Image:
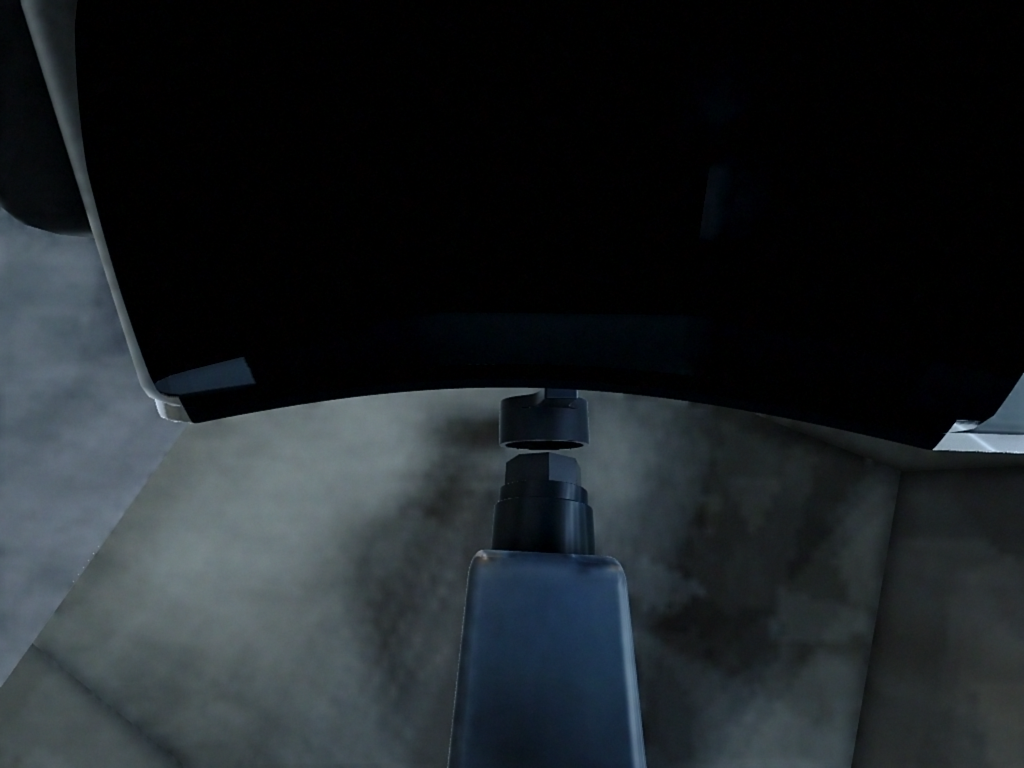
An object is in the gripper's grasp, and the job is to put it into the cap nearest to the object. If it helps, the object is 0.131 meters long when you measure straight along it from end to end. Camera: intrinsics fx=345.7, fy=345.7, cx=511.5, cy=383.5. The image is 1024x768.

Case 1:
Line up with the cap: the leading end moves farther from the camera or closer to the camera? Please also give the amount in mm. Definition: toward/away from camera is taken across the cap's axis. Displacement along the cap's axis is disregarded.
Can't tell exactly from this view: probably between 7 mm closer and 5 mm farther. A closer look or another angle would help.

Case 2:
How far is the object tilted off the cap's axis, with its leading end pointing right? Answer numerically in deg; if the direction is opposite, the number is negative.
1

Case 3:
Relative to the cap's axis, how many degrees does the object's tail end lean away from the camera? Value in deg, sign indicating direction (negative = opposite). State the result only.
-15

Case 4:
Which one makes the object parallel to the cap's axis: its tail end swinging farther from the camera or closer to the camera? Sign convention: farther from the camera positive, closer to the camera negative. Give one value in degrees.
15
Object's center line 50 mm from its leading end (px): [542, 651]
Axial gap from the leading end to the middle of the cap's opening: 6 mm
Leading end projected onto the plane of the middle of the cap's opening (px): [543, 446]
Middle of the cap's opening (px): [544, 445]
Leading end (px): [543, 465]
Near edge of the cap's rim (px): [544, 440]
